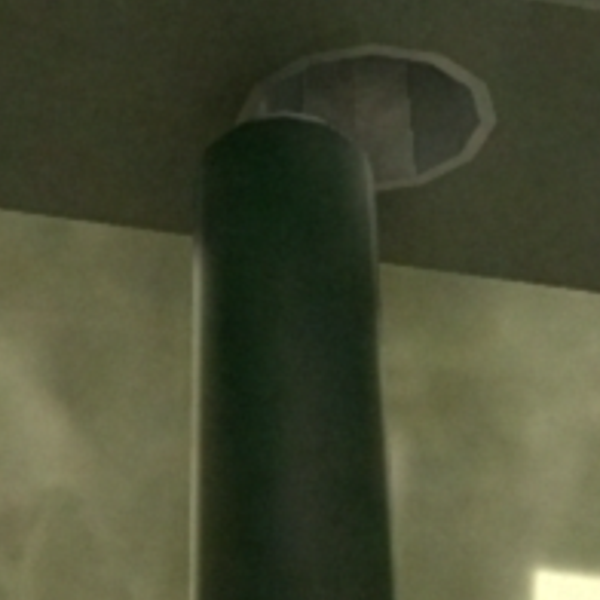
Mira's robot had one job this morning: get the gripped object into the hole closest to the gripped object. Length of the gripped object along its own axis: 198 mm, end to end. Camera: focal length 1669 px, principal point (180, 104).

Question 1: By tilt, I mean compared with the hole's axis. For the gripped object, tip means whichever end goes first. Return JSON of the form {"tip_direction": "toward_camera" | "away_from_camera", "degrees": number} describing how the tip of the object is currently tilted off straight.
{"tip_direction": "away_from_camera", "degrees": 8}

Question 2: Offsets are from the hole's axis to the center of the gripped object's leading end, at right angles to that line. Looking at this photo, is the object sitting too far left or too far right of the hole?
It's sitting too far left.
